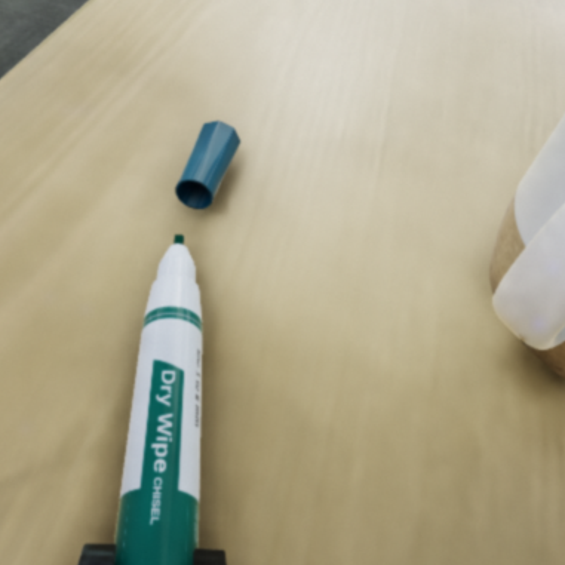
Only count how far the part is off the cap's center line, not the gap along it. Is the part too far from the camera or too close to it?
Too far from the camera, by 3.4 mm.

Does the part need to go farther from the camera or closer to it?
Closer to the camera, by 3.4 mm.

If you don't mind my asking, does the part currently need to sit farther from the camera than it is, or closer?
closer

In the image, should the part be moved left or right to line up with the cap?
Left

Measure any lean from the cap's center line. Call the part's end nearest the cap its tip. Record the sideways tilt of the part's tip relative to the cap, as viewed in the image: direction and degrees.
Left, 14°

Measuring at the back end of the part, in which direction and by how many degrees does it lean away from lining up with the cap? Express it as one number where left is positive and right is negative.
-14°

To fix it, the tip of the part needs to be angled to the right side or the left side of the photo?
It needs to be angled to the right side.

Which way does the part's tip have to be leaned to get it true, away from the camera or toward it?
Toward
